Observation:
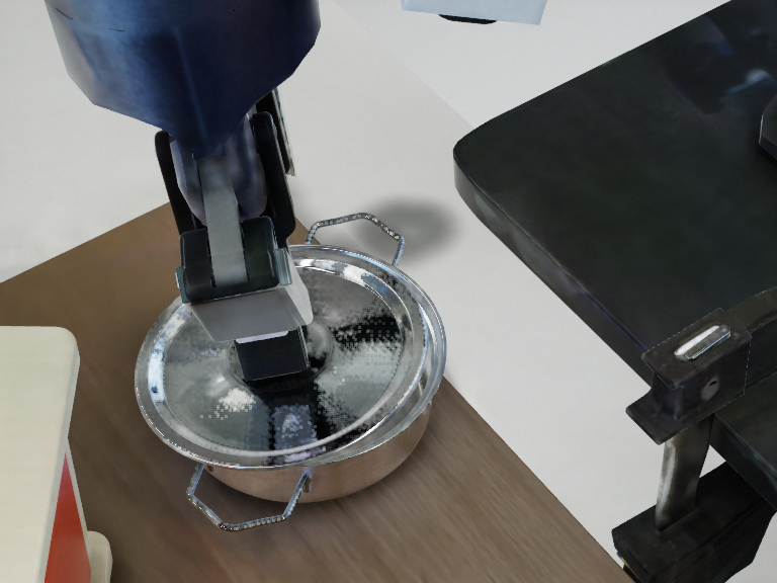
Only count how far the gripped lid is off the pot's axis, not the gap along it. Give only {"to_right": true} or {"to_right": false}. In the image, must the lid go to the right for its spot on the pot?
{"to_right": true}
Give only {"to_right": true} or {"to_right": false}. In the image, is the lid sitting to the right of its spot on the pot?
{"to_right": false}
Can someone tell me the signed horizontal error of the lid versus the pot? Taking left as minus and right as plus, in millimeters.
-6.3 mm
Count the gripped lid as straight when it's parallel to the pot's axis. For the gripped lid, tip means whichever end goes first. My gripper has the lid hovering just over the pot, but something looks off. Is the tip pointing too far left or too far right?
Too far right.
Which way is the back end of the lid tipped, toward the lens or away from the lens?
Away from the lens
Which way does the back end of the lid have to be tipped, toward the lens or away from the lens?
Toward the lens
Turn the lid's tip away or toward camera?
away
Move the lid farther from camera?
Yes
